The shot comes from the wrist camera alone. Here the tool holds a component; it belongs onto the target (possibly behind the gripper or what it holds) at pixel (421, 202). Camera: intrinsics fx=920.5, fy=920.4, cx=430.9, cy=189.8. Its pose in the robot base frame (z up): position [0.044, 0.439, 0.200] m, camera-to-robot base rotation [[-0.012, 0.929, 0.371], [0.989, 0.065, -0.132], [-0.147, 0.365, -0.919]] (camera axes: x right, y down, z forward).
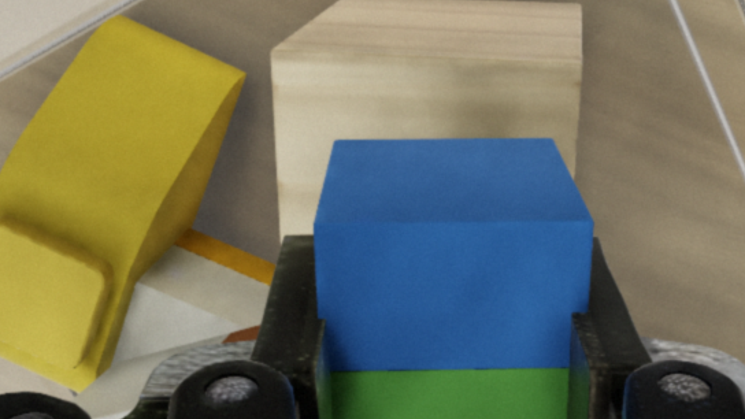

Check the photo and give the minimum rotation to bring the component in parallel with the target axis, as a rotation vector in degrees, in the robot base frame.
[10, 1, 0]

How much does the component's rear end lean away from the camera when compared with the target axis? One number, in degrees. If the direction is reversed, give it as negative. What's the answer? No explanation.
-4

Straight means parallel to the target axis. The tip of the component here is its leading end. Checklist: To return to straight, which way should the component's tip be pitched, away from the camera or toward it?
The tip should be pitched 4° toward the camera.

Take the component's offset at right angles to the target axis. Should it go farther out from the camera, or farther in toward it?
Farther in toward the camera, 1.0 mm.

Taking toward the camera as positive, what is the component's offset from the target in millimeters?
-1.0 mm

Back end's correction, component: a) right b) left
b

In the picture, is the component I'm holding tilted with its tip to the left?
Yes

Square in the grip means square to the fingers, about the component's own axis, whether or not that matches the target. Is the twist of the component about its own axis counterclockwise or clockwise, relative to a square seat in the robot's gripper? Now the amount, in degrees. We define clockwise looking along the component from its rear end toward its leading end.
0°

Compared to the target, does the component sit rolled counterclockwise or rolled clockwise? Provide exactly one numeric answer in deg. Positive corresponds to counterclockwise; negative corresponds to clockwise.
1

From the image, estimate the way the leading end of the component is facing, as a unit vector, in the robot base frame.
[0.02, -0.17, -0.98]

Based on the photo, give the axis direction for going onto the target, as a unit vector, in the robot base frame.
[0.00, 0.00, -1.00]
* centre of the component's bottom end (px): (443, 263)
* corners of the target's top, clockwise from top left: (267, 48), (584, 62), (563, 345), (282, 320)
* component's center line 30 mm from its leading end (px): (452, 367)
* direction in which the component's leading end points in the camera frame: [-0.03, -0.35, 0.94]
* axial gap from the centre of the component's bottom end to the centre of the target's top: 16.7 mm
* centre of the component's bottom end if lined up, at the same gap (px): (403, 243)
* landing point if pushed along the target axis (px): (456, 220)
